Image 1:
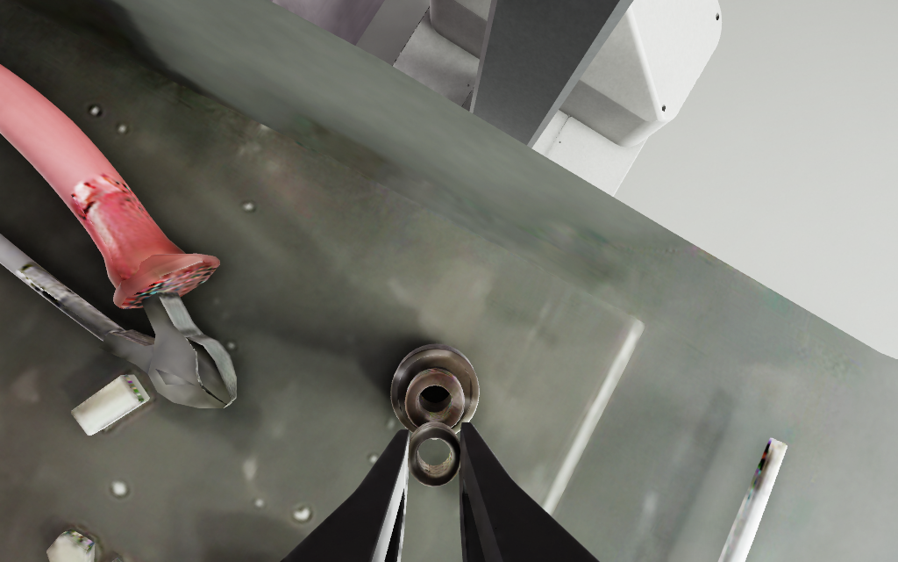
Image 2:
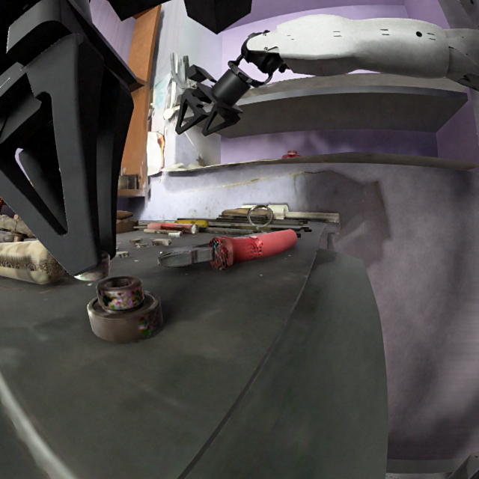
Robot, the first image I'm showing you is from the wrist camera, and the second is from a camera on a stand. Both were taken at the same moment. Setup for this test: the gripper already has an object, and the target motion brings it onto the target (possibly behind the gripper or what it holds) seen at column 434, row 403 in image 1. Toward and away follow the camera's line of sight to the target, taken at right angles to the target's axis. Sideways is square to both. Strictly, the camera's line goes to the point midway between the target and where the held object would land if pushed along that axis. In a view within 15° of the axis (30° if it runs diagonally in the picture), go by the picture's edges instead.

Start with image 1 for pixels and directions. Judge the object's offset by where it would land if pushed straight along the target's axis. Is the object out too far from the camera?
Yes
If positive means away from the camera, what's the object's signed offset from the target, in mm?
+12.9 mm
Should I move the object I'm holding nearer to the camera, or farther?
I should move it nearer.
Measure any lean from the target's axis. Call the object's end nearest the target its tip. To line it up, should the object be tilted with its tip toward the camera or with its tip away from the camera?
Tilt it 8.0° with its tip toward the camera.
